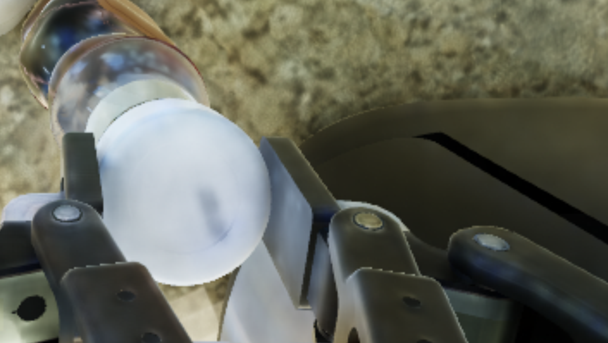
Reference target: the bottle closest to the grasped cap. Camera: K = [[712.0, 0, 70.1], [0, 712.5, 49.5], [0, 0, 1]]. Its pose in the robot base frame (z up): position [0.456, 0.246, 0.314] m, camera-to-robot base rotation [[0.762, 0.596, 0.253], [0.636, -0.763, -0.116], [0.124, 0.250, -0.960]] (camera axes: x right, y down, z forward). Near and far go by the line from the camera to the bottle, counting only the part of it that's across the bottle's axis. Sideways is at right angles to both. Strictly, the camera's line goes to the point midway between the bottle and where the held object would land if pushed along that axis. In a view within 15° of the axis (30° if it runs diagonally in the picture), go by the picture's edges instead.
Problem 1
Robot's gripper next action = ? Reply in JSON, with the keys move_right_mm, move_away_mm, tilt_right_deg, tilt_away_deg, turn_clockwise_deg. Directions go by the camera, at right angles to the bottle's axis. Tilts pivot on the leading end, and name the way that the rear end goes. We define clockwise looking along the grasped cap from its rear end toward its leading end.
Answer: {"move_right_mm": 0.0, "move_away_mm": -0.6, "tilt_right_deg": -2, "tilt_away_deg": 16, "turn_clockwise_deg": 0}
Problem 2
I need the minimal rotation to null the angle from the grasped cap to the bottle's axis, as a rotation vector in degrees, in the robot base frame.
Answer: [7, 15, 0]
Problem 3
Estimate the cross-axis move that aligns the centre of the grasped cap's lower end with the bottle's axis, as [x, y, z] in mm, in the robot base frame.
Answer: [-0.5, 0.2, 0.0]
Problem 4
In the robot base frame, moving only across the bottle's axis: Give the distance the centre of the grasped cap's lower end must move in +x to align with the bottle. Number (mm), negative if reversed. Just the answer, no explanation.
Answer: -0.5
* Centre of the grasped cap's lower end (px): [171, 182]
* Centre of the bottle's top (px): [159, 162]
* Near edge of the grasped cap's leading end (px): [127, 111]
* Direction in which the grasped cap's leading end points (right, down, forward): [0.00, 0.01, 1.00]
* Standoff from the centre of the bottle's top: 10.7 mm
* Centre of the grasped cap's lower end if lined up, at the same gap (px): [170, 180]
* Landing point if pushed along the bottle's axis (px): [160, 164]
